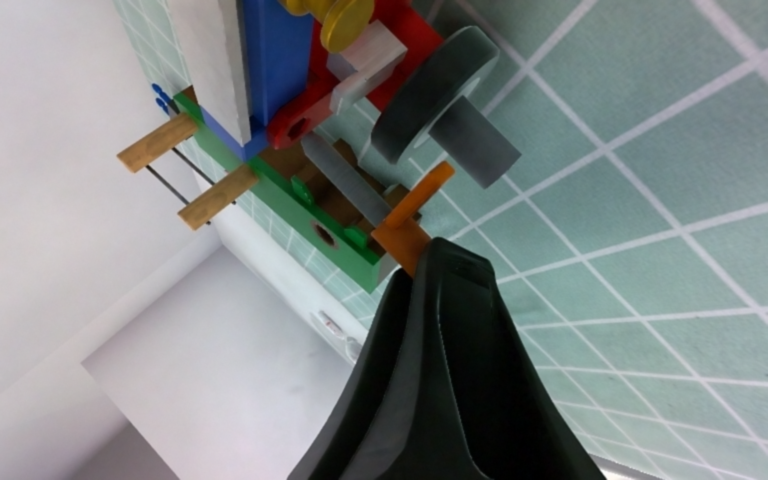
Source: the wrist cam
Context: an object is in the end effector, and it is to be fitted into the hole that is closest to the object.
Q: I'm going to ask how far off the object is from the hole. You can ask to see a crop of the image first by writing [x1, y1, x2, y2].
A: [260, 90, 410, 240]
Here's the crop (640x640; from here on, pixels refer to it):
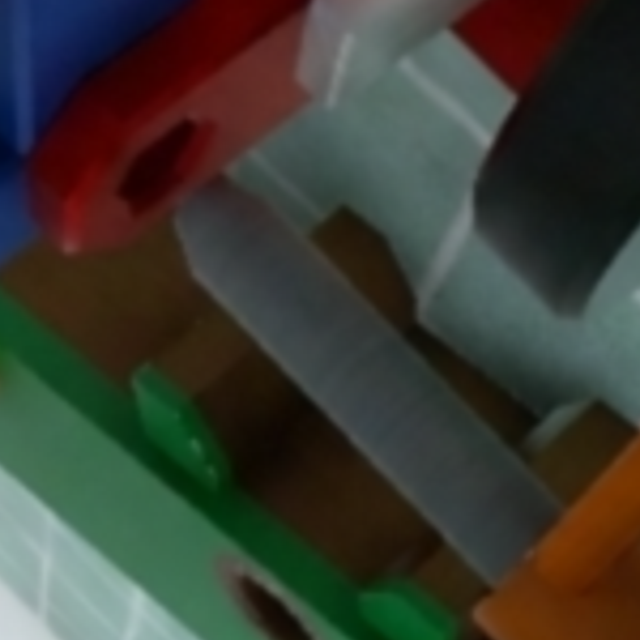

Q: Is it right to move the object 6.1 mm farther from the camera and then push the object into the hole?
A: Yes. It's already straight, so go ahead.
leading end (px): [194, 198]
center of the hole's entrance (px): [162, 167]
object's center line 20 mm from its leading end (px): [377, 388]
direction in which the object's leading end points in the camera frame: [-0.69, -0.72, 0.02]
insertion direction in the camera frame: [-0.71, -0.71, 0.00]
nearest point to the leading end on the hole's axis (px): [212, 216]
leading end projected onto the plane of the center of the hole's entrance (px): [143, 146]
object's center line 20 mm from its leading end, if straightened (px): [382, 385]
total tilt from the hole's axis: 1.9°
